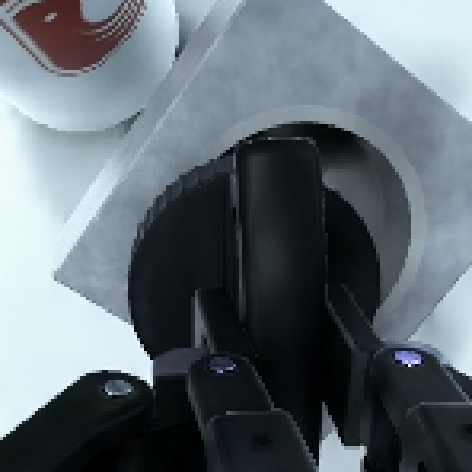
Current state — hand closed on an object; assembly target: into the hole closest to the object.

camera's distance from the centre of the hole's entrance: 22.4 cm
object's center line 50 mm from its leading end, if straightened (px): (287, 337)
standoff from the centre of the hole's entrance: 3.9 mm

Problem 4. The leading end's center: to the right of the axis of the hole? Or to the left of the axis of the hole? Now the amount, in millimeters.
left, 16.7 mm

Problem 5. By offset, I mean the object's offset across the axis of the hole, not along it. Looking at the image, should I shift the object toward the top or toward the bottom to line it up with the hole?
Shift it toward the top of the image.
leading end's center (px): (244, 266)
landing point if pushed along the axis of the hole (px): (241, 262)
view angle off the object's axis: 21.4°

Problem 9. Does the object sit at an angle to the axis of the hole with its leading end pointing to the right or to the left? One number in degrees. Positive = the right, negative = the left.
4.0

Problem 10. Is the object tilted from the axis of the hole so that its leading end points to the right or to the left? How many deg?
right, 4.0°
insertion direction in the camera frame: [-0.12, -0.34, 0.93]
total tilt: 4.0°
